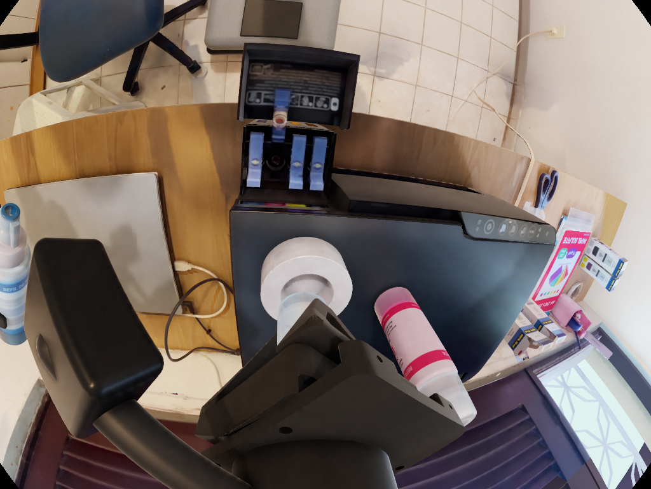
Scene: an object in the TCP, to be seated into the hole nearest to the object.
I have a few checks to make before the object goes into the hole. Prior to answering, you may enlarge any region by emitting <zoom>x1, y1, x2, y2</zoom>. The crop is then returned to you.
<zoom>240, 240, 370, 370</zoom>
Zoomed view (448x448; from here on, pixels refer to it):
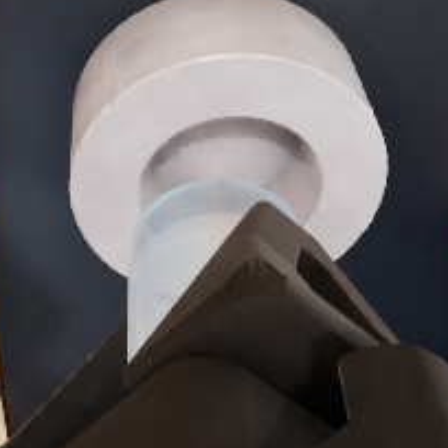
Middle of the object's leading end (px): [218, 254]
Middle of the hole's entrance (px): [231, 191]
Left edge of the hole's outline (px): [139, 205]
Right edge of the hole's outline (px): [322, 176]
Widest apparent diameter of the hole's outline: 185 px
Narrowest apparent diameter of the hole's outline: 140 px
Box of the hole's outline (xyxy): [138, 116, 322, 258]
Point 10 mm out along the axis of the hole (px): [237, 223]
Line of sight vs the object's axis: 34 degrees
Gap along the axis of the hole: 15 mm
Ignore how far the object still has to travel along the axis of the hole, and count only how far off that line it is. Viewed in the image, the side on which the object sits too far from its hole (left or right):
Left
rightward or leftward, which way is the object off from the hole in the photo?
leftward
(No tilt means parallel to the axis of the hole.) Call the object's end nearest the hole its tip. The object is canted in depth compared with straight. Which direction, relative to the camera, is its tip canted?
Away from the camera
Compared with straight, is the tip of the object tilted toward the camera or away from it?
The tip is tilted 10° away from the camera.
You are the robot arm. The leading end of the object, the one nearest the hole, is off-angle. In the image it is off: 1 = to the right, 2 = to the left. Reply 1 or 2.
1
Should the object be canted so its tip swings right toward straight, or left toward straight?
Left
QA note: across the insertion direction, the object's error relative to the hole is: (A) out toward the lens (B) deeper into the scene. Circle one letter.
B
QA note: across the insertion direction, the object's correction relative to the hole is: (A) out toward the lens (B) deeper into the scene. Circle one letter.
A
